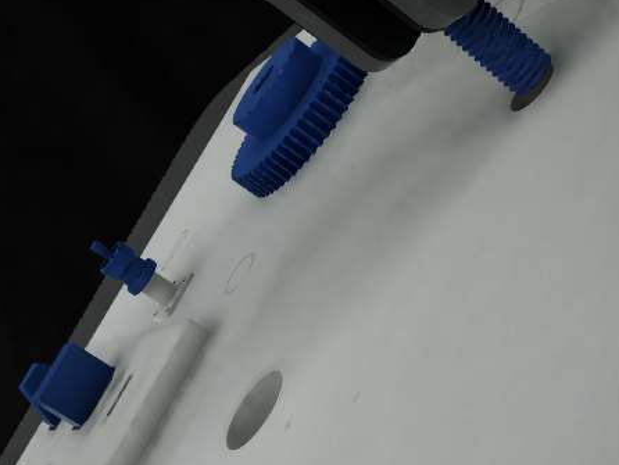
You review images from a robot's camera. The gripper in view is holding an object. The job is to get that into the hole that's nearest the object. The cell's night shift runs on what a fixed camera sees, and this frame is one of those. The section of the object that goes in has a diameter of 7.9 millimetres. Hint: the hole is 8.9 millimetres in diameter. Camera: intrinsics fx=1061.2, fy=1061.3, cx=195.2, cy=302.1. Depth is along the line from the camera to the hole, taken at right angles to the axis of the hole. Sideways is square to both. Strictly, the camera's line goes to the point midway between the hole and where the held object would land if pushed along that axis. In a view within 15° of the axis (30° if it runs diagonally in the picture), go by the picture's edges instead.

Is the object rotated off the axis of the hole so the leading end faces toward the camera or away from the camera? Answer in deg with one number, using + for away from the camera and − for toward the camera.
-2

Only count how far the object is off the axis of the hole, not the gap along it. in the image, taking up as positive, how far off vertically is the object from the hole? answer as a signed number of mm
+1.5 mm

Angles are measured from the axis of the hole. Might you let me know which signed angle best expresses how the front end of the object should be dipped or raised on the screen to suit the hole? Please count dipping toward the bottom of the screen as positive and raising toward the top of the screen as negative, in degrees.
-2°

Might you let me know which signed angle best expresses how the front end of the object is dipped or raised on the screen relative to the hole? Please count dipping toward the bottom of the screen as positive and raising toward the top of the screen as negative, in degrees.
+2°

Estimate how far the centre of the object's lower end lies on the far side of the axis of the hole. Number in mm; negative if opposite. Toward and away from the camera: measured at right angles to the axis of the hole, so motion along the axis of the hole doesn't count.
-1.5

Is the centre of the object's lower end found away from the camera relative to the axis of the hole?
No

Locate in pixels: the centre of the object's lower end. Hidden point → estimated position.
(533, 76)

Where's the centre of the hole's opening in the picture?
(531, 87)

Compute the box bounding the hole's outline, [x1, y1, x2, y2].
[510, 63, 552, 110]

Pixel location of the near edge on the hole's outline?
(539, 93)

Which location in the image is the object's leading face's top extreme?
(551, 55)

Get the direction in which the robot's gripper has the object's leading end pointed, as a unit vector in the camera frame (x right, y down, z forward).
[0.79, 0.58, 0.21]

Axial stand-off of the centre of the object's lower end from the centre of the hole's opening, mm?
1.5 mm

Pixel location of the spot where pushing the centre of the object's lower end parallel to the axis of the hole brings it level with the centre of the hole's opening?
(540, 81)
